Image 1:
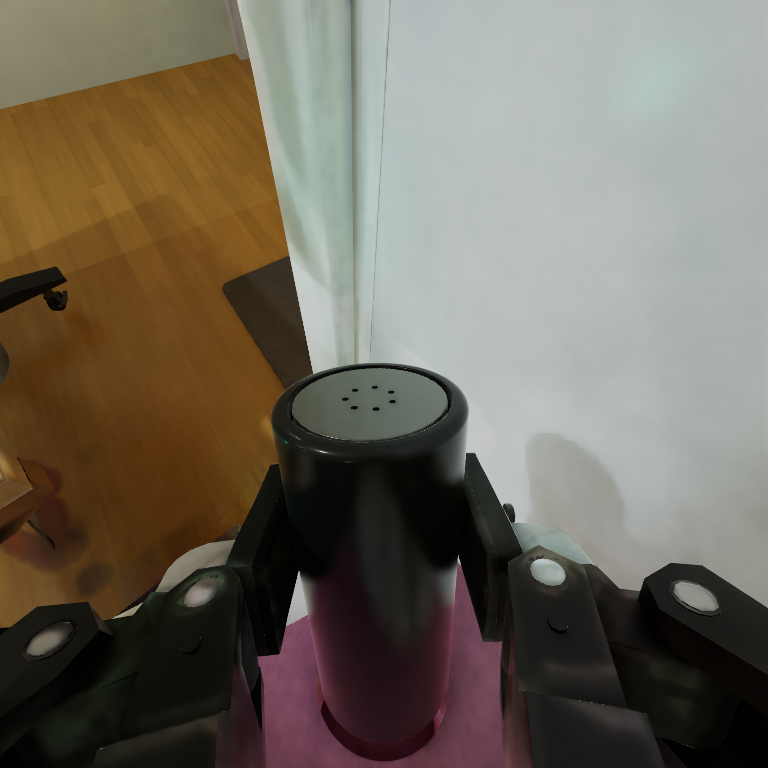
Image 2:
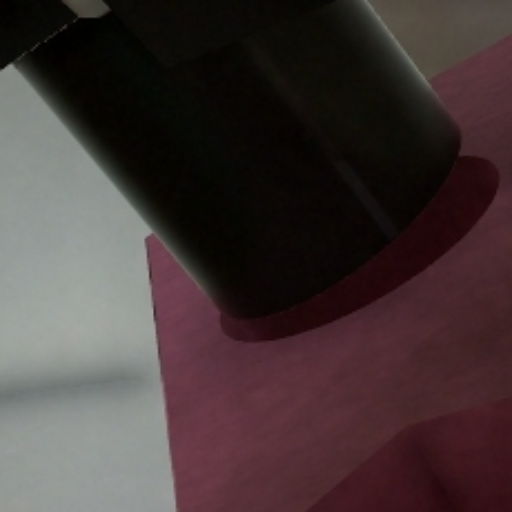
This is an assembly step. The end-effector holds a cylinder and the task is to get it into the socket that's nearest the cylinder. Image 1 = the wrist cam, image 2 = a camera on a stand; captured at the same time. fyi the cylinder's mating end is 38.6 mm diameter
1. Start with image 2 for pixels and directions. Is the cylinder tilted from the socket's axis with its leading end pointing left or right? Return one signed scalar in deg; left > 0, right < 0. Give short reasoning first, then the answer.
Leading end at (338, 217)
20 mm back along its center line: (243, 97)
If it were straight, that would be at (260, 84)
The difference has a component of 20.7 px left
At about 8.16 px/mm, that's 20.7 / 8.16 = 2.5 mm
Its rear end leans asin(2.5 / 20) = 7° that way, so its leading end points right
=> -7

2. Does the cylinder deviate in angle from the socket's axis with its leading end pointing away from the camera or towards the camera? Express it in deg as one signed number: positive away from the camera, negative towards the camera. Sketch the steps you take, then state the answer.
If it were straight, the cylinder would be seen about 71° from end-on
It's seen about 70° from end-on
Its rear end leans 71 - 70 = 1° towards the camera, so its leading end points away from the camera
=> 1
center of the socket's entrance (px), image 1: (382, 675)
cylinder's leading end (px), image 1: (384, 666)
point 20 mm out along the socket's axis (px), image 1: (387, 639)
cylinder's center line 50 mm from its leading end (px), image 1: (377, 542)
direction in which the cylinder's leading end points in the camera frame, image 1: [0.03, 0.90, 0.42]
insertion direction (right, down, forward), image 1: [-0.07, 0.86, 0.50]
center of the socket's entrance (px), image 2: (358, 247)
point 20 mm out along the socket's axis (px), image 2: (280, 115)
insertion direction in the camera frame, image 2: [0.49, 0.80, 0.35]
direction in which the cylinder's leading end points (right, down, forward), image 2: [0.59, 0.72, 0.37]
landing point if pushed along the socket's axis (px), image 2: (356, 247)
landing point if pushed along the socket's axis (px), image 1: (383, 674)
